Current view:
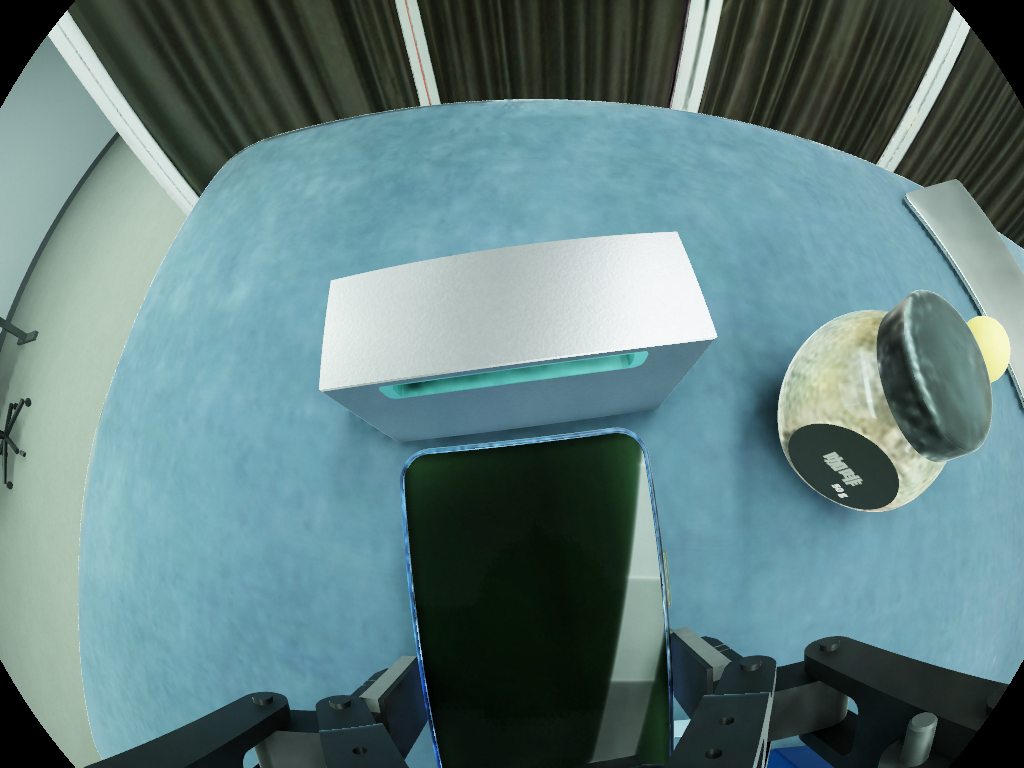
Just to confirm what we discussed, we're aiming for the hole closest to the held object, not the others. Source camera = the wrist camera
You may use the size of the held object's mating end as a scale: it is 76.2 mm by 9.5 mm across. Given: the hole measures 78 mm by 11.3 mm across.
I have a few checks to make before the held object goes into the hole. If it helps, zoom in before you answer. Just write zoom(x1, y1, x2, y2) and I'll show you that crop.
zoom(220, 188, 800, 768)
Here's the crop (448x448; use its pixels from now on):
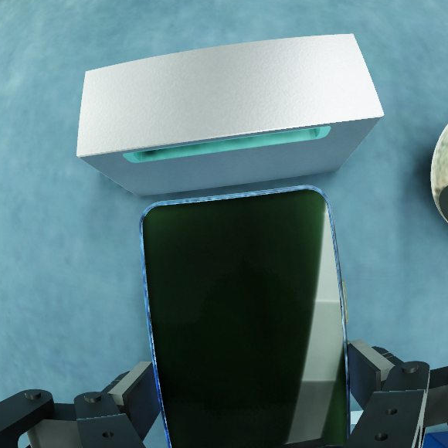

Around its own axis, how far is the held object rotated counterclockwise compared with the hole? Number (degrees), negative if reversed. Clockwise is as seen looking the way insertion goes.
-0.6

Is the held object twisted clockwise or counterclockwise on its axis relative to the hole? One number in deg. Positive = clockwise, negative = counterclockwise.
0.6

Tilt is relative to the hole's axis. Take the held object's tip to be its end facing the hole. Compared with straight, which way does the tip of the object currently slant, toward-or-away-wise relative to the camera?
Toward the camera

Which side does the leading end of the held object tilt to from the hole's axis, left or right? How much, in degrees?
right, 0.4°

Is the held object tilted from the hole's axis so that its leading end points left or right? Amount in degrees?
right, 0.4°
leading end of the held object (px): (231,194)
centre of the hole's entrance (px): (226,145)
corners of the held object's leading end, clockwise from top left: (147,201), (315,181), (311,186), (153,205)
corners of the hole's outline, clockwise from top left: (131,153), (321,127), (316,138), (140,161)
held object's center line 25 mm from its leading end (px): (238,258)
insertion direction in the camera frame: [-0.11, -0.93, 0.36]
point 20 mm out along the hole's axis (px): (232,192)

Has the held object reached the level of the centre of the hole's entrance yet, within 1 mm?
no
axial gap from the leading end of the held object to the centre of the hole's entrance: 20 mm
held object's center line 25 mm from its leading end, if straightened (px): (238,258)
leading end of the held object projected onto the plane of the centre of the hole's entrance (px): (225,147)
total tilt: 1.9°
